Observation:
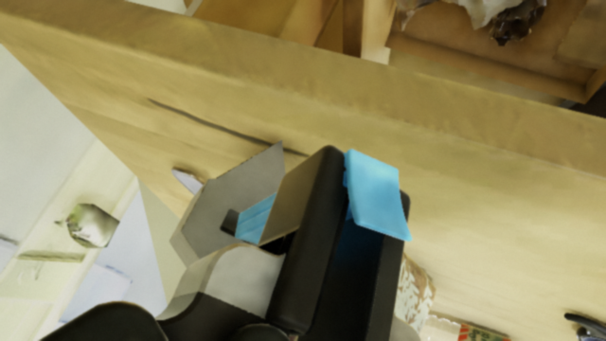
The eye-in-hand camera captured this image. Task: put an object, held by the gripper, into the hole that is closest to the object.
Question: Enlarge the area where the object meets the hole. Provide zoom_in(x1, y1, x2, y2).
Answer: zoom_in(180, 200, 290, 310)
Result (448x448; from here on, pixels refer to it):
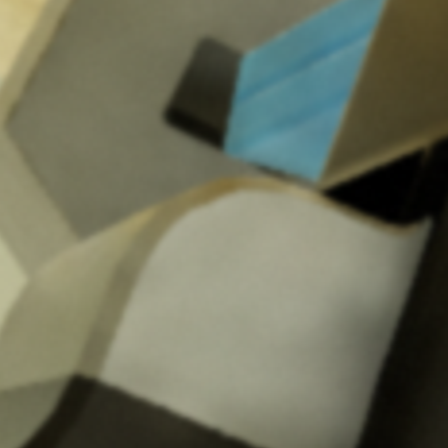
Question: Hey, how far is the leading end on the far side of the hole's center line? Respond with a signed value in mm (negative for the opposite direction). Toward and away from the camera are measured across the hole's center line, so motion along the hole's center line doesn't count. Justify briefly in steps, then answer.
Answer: Leading end at (307, 127), hole at (248, 110)
Gap along the axis ≈ 24.6 mm
Pushed straight in, it lands at (228, 158)
Its miss has a component of 37.5 px toward the camera
Scale that way ≈ 10.88 px/mm
Offset = 37.5 / 10.88 = 3.4 mm
So: -3.4
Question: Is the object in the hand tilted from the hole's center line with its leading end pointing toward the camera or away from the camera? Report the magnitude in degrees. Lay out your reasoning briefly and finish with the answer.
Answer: If it were straight, the object would be seen about 18° from end-on
It's seen about 28° from end-on
Its back end leans 28 - 18 = 10° away from the camera, so its leading end points toward the camera
So: Toward, 10 deg
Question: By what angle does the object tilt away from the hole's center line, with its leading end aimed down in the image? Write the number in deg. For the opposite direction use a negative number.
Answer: +1
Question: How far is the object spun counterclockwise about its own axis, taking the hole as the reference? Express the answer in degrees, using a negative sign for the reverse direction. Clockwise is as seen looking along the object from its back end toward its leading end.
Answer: +12
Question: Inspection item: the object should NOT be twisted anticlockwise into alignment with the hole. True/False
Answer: True
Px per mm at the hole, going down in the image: 11.0
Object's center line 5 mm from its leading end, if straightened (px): (326, 119)
